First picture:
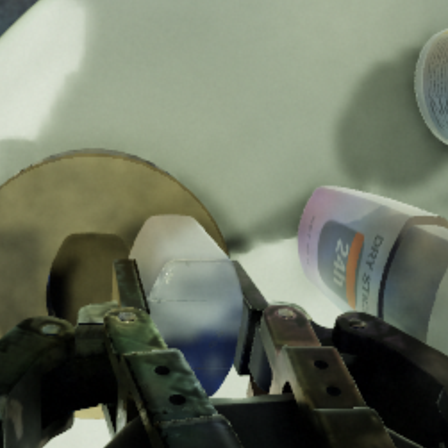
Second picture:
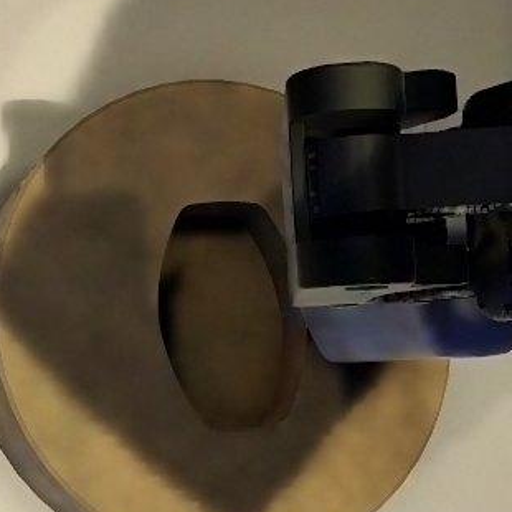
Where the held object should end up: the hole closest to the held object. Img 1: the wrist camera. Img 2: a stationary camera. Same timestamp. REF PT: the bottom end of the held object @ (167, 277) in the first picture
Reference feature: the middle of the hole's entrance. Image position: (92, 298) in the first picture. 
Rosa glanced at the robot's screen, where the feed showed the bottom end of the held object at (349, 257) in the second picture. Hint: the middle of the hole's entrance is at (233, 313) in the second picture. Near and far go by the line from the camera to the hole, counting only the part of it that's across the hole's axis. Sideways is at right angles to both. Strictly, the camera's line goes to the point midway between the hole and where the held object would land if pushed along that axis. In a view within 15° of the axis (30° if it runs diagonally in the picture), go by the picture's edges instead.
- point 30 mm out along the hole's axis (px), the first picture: (90, 331)
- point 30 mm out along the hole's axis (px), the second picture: (292, 287)
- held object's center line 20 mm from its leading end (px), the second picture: (401, 247)
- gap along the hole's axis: 5.0 mm
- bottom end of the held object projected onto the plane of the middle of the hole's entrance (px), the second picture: (339, 262)
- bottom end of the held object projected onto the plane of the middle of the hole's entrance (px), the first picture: (165, 272)
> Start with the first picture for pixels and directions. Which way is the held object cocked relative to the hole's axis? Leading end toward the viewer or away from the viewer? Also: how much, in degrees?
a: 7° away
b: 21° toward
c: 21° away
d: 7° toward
d
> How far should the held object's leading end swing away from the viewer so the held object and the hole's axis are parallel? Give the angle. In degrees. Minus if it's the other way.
7
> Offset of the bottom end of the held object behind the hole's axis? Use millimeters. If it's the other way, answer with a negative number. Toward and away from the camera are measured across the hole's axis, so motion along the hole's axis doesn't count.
-4.9
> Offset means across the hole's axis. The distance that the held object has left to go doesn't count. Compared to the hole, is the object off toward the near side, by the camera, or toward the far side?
Toward the near side, 4.9 mm.
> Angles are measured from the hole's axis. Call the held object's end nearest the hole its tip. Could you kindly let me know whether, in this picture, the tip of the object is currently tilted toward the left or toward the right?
The tip is tilted toward the left.
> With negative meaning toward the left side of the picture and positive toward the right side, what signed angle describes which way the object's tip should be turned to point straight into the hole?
+2°
